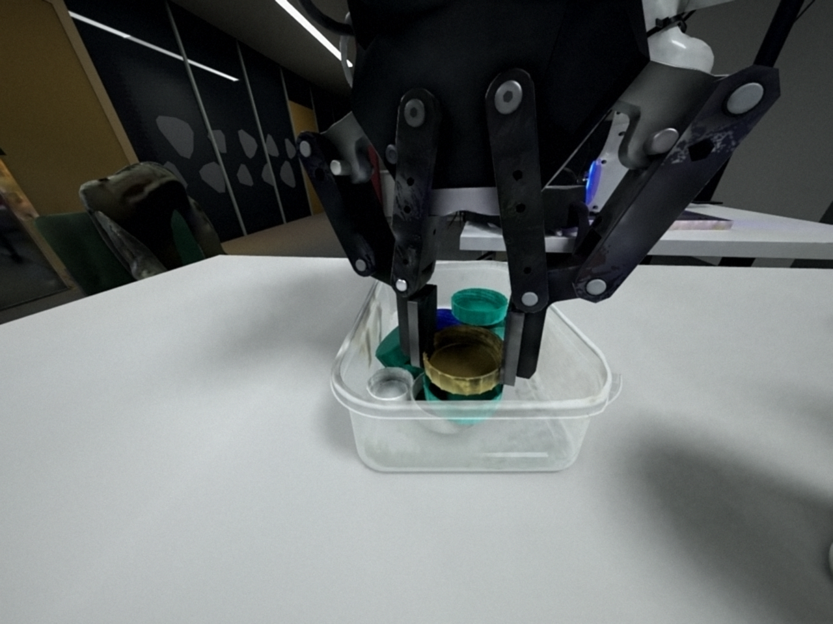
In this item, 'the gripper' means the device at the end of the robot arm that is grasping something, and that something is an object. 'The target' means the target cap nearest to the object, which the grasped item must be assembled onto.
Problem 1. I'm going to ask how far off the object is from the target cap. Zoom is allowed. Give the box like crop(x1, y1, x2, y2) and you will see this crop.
crop(390, 310, 540, 460)
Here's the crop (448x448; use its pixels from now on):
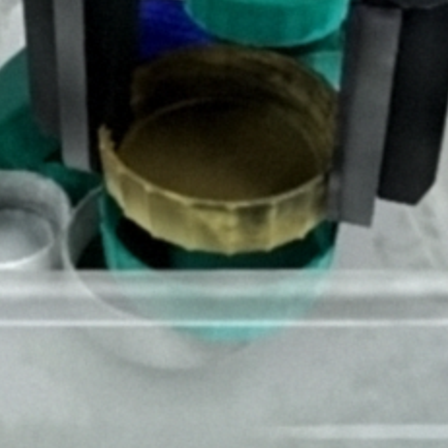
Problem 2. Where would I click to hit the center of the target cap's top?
x=218, y=202
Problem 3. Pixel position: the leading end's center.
x=220, y=164
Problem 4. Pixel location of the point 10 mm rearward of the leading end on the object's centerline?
x=220, y=119
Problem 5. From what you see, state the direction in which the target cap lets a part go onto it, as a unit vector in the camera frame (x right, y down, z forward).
[0.05, 0.88, 0.46]
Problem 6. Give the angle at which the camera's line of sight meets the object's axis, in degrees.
46
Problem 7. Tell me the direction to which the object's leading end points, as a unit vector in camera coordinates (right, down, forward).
[0.09, 0.85, 0.53]
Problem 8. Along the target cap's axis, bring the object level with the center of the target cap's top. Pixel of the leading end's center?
x=218, y=202
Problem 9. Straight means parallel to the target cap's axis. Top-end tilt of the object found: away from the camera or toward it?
The top end is tilted 5° toward the camera.
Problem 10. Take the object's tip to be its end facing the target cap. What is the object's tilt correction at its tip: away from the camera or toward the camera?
The tip needs 5° toward the camera.
